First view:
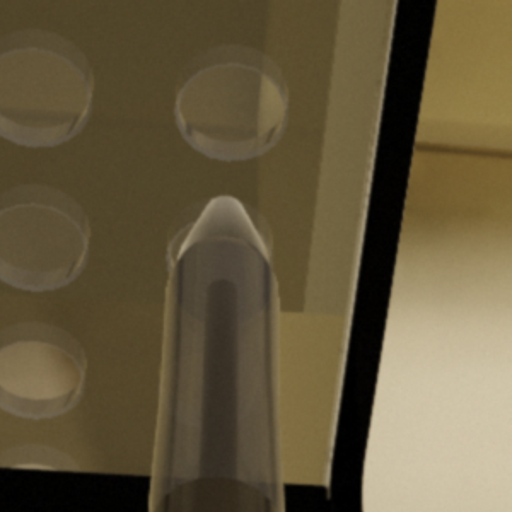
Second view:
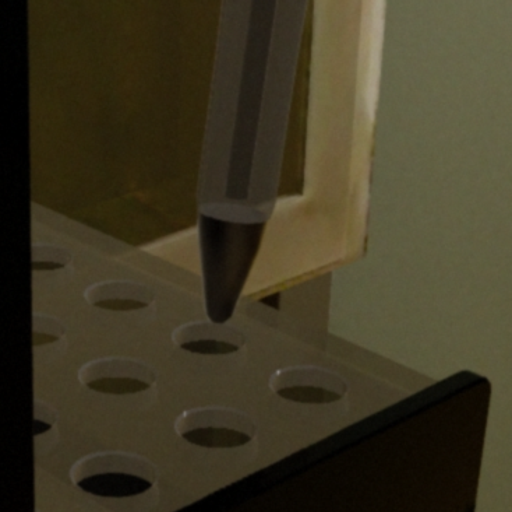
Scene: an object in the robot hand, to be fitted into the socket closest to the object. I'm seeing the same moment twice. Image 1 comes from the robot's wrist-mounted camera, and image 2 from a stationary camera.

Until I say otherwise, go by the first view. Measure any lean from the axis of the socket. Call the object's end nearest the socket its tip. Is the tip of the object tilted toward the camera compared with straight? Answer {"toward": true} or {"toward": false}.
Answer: {"toward": false}
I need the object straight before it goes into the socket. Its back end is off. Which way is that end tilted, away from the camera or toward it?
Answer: Toward the camera.
